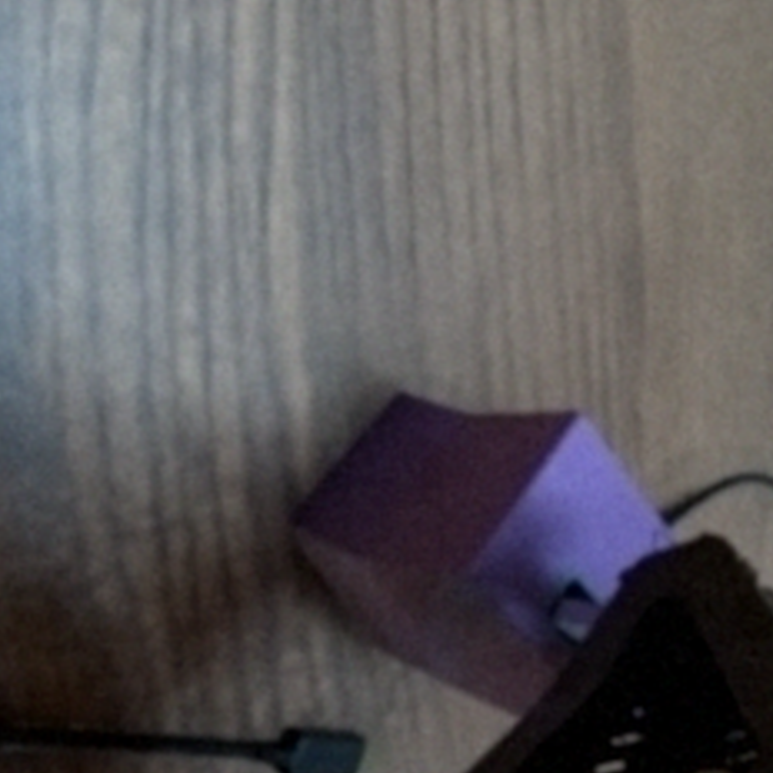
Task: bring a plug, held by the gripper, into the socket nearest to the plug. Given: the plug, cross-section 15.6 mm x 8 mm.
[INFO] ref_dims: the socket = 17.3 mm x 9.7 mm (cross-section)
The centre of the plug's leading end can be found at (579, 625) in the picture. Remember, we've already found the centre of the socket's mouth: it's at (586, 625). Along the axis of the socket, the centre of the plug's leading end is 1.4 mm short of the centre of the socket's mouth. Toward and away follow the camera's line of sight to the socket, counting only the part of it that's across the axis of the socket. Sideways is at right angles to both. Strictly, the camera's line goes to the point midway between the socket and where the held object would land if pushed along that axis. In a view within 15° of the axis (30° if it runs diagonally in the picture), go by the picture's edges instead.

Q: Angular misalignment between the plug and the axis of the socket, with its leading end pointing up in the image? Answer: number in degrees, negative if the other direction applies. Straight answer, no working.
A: 0
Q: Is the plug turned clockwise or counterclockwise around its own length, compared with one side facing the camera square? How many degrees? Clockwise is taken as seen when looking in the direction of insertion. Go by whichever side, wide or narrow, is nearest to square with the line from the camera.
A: Clockwise, 21 degrees
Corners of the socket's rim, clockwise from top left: (573, 573), (624, 632), (599, 675), (546, 617)
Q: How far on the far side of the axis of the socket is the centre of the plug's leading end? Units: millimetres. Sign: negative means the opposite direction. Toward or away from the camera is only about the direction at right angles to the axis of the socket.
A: -3
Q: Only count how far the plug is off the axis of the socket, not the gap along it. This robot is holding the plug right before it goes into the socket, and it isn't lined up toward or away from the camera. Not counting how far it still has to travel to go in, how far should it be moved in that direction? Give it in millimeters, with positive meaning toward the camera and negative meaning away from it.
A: -3 mm
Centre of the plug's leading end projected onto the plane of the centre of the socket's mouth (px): (573, 624)
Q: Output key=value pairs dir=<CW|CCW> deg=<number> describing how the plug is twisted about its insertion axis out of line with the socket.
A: dir=CCW deg=11
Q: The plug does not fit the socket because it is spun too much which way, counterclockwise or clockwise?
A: counterclockwise
